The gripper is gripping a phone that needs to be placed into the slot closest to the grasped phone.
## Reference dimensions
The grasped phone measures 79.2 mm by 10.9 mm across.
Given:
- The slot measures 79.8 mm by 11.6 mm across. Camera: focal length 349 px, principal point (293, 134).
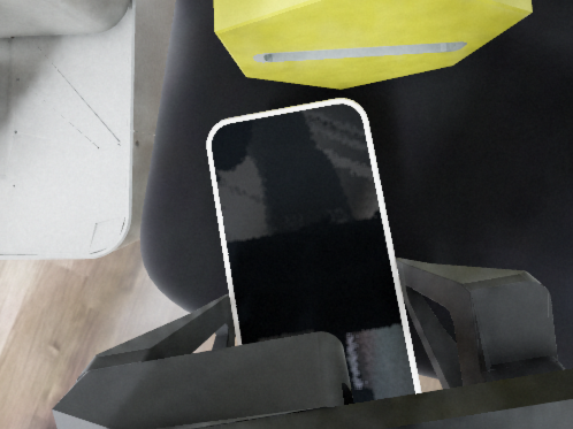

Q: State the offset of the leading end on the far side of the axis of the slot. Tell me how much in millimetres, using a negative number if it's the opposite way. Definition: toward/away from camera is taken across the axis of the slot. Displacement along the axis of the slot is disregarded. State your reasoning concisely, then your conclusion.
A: Leading end at (282, 108), slot at (357, 52)
Gap along the axis ≈ 18.3 mm
Pushed straight in, it lands at (280, 72)
Its miss has a component of 14.2 px to the far side
Scale that way ≈ 0.62 px/mm
Offset = 14.2 / 0.62 = 22.9 mm
So: 22.9
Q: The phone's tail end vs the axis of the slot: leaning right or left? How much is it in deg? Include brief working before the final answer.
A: Leading end at (282, 108)
50 mm back along its center line: (300, 210)
If it were straight, that would be at (287, 212)
The difference has a component of 13.0 px right
At about 2.08 px/mm, that's 13.0 / 2.08 = 6.2 mm
Its tail end leans asin(6.2 / 50) = 7° that way, so its leading end points left
So: right, 7°
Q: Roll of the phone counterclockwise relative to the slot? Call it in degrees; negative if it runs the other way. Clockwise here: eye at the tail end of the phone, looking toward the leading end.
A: 1
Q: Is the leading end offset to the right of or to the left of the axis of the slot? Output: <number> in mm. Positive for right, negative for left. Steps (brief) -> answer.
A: Leading end at (282, 108), slot at (357, 52)
Gap along the axis ≈ 18.3 mm
Pushed straight in, it lands at (280, 72)
Its miss has a component of 77.4 px left
Scale that way ≈ 2.18 px/mm
Offset = 77.4 / 2.18 = 35.5 mm
So: -35.5
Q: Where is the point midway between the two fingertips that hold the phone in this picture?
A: (314, 289)
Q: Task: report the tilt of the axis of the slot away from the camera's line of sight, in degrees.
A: 73°
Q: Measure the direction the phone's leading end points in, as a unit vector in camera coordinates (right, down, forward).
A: [-0.17, -0.98, 0.08]
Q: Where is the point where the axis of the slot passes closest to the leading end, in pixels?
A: (360, 95)
